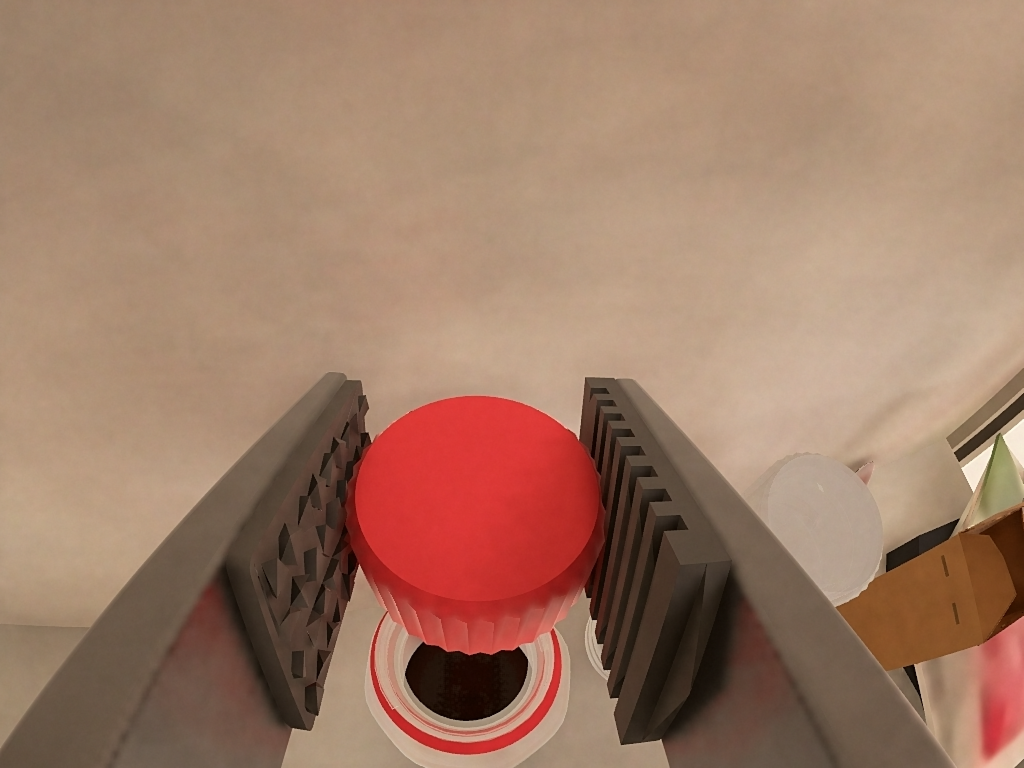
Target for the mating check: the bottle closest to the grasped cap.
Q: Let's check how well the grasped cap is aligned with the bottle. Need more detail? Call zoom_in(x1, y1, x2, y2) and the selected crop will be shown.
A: zoom_in(150, 148, 770, 768)
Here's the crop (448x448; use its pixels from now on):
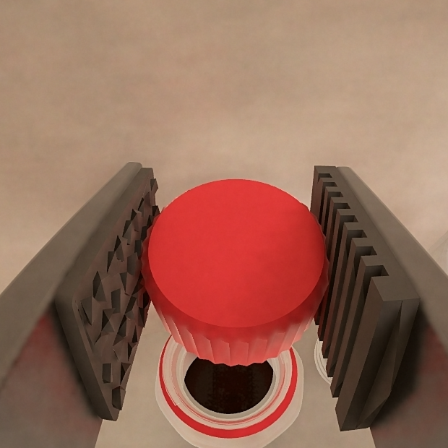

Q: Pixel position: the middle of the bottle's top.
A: [227, 366]

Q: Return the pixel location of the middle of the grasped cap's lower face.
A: [236, 290]

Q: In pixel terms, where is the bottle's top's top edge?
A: [229, 305]

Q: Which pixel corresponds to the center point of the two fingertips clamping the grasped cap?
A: [237, 222]

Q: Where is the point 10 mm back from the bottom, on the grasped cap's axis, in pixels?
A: [236, 264]

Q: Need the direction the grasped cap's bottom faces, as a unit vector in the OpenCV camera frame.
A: [-0.06, 0.70, 0.71]

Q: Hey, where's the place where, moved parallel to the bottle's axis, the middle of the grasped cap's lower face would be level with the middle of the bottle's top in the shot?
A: [235, 300]

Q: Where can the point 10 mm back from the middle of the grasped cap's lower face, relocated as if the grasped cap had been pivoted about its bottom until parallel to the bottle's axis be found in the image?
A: [237, 273]

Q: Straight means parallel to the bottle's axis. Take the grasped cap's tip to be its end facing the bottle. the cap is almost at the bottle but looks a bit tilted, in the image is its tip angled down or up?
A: its tip is angled down.

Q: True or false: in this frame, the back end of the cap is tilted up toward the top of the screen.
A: True

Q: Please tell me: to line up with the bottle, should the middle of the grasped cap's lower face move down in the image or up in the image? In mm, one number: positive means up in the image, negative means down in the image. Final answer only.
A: -14

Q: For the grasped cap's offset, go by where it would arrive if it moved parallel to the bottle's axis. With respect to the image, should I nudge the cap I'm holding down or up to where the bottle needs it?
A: down

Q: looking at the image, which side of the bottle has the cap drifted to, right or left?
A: right

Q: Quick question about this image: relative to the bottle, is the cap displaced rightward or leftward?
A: It's displaced rightward.

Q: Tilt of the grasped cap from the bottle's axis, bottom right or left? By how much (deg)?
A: 1° right
